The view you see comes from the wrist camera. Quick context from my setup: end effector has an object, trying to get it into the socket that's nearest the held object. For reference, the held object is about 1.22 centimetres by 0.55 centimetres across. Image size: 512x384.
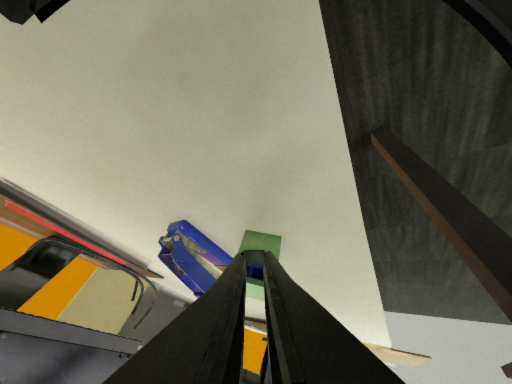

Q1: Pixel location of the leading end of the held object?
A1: (255, 269)
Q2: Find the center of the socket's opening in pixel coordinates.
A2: (259, 272)
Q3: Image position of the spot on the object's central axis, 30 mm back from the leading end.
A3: (254, 256)
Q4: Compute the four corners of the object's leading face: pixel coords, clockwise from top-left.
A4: (247, 265), (263, 265), (263, 273), (246, 273)
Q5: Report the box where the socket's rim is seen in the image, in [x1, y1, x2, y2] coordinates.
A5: [247, 264, 269, 280]
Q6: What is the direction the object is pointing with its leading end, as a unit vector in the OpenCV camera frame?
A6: [0.01, 0.64, 0.77]
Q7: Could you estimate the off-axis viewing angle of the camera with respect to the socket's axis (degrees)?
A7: 19°
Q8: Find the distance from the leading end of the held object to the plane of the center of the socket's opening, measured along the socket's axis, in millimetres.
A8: 6.7 mm
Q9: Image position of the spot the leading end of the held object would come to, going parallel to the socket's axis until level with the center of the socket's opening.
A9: (255, 272)
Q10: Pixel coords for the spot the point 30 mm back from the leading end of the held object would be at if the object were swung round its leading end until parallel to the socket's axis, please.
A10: (253, 250)
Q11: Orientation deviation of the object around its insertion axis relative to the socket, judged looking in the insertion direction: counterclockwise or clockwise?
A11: counterclockwise
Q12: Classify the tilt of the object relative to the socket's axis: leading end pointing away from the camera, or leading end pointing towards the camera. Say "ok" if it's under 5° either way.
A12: Away
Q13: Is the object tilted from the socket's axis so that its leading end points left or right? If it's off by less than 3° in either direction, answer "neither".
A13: neither
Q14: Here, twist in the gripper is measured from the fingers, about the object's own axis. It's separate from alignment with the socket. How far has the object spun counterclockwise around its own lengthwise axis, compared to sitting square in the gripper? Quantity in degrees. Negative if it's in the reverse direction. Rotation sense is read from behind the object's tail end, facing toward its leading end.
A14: -1
